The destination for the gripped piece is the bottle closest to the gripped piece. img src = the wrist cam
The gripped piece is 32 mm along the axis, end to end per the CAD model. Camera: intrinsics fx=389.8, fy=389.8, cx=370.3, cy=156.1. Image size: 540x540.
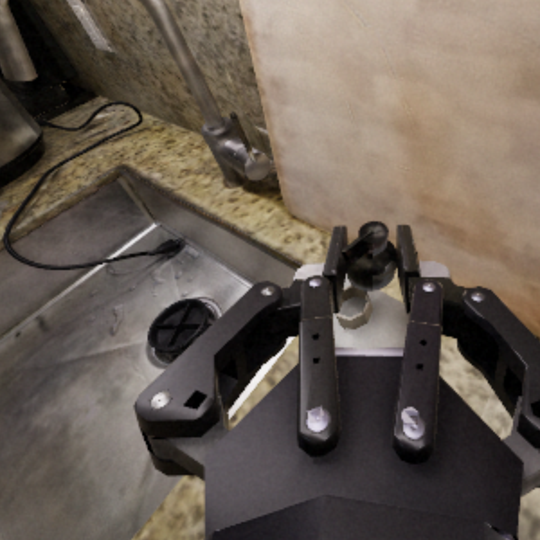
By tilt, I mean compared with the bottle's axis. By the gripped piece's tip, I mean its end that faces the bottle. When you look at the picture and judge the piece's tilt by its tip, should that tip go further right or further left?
The tip should go further right.

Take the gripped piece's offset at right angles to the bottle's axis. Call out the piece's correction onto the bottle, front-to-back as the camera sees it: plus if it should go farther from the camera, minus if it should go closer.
-9.0 mm

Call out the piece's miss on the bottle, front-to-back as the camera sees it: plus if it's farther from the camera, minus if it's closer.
+9.0 mm

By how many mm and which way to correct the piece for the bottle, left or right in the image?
14.3 mm left

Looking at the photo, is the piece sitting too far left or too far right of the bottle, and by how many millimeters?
Too far right, 14.3 mm

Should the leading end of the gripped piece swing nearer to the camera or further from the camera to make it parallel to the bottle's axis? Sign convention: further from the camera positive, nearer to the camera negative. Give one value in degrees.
-4

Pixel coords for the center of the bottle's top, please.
[351, 301]

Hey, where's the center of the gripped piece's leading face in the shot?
[371, 271]

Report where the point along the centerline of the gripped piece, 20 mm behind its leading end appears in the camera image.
[372, 245]

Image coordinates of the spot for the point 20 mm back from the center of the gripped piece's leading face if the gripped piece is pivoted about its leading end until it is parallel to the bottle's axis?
[364, 245]

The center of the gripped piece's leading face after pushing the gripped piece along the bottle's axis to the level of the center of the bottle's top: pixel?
[373, 278]
